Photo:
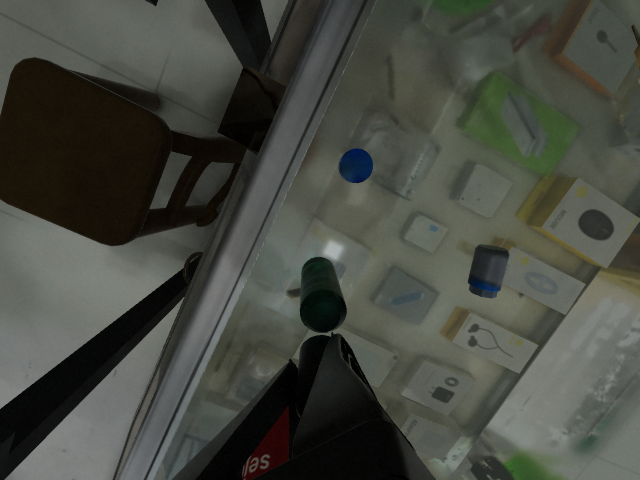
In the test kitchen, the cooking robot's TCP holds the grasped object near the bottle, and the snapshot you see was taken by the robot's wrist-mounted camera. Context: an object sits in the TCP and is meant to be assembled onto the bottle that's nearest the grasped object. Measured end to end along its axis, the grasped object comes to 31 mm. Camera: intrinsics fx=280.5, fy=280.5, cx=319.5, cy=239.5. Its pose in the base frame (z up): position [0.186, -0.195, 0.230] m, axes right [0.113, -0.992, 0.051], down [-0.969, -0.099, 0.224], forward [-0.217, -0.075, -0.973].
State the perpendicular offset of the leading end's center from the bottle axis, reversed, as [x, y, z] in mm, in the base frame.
[4.5, -2.9, 0.0]

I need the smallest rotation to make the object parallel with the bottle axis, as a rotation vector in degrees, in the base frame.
[1, 3, 0]

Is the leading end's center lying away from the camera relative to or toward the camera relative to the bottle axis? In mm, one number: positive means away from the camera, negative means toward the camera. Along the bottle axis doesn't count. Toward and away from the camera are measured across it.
+3.7

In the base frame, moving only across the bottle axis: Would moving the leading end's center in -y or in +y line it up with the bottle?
-y
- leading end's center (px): (321, 353)
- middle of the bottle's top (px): (324, 317)
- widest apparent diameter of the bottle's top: 35 px
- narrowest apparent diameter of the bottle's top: 31 px
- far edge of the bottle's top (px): (325, 333)
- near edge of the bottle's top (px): (322, 301)
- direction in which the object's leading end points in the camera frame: [-0.02, -0.27, 0.96]
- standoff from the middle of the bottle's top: 28.1 mm
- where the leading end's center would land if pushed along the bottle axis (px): (318, 323)
